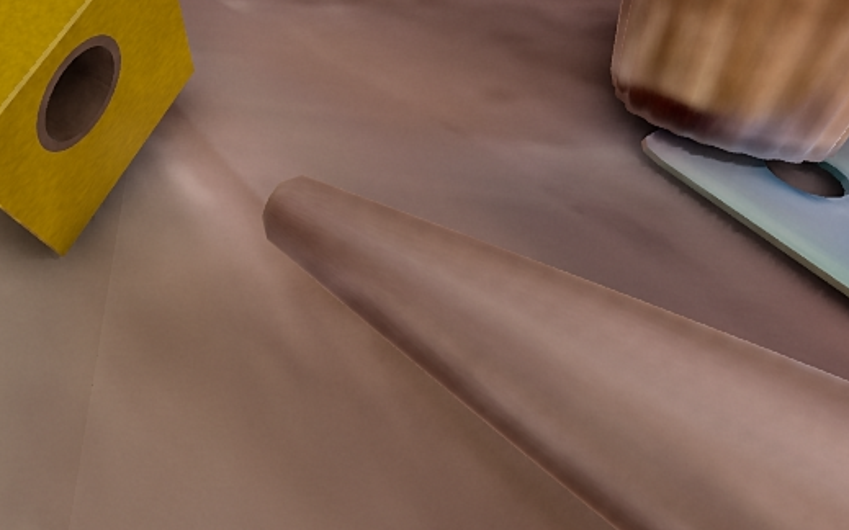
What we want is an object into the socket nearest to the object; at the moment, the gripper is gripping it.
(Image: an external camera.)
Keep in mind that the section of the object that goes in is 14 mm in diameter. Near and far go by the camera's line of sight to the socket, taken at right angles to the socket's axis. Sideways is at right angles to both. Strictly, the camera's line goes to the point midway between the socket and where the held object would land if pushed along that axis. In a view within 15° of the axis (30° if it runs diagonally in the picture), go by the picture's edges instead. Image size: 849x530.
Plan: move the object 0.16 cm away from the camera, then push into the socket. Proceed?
Yes. It's already straight, so go ahead.
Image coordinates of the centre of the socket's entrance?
[81, 94]
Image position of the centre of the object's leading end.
[268, 197]
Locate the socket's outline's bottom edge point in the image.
[54, 141]
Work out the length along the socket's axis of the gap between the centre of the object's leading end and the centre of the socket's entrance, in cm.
2.89 cm
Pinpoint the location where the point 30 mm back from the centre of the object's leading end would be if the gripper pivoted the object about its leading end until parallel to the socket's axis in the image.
[618, 399]
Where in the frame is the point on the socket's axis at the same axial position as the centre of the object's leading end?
[267, 203]
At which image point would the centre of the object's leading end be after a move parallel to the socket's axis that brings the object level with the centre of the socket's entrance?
[79, 88]
